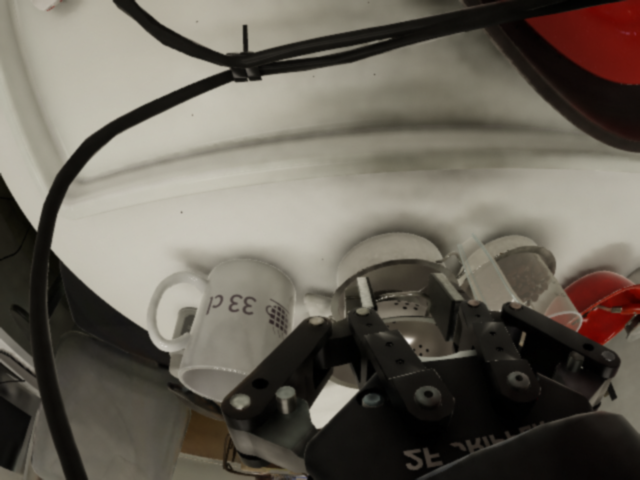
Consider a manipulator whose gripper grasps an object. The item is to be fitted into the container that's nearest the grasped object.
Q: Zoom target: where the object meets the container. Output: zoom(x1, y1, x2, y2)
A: zoom(270, 180, 550, 460)
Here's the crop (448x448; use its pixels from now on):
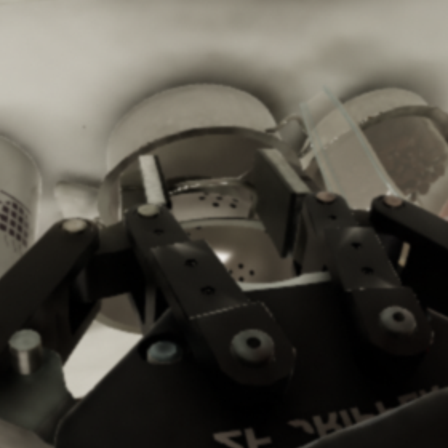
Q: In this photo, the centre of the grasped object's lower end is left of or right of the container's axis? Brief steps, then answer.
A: Leading end at (182, 214), container at (202, 201)
Gap along the axis ≈ 5.6 mm
Pushed straight in, it lands at (181, 205)
Its miss has a component of 21.1 px left
Scale that way ≈ 2.09 px/mm
Offset = 21.1 / 2.09 = 10.1 mm
Final answer: left
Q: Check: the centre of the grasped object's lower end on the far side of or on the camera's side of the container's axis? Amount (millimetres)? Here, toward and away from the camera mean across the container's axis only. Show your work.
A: Leading end at (182, 214), container at (202, 201)
Gap along the axis ≈ 5.6 mm
Pushed straight in, it lands at (181, 205)
Its miss has a component of 0.5 px away from the camera
Scale that way ≈ 1.19 px/mm
Offset = 0.5 / 1.19 = 0.4 mm
Final answer: far side, 0.4 mm
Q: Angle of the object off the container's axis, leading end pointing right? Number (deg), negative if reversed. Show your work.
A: Leading end at (182, 214)
10 mm back along its center line: (185, 231)
If it were straight, that would be at (185, 232)
The difference has a component of 0.2 px right
At about 2.18 px/mm, that's 0.2 / 2.18 = 0.1 mm
Its back end leans asin(0.1 / 10) = 1° that way, so its leading end points left
Final answer: -1
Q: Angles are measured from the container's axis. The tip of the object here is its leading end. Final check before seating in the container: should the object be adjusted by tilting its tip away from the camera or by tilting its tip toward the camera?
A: It should be adjusted by tilting its tip 3° toward the camera.
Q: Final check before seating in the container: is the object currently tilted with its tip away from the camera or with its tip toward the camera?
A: It is tilted with its tip 3° away from the camera.
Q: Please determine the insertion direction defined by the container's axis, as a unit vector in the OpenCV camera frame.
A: [0.02, -0.66, 0.75]
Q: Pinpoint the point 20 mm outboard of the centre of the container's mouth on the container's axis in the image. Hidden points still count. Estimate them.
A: (208, 236)
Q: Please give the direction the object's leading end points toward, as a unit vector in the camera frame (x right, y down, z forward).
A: [0.02, -0.63, 0.78]
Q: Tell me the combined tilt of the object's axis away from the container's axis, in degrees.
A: 3 degrees
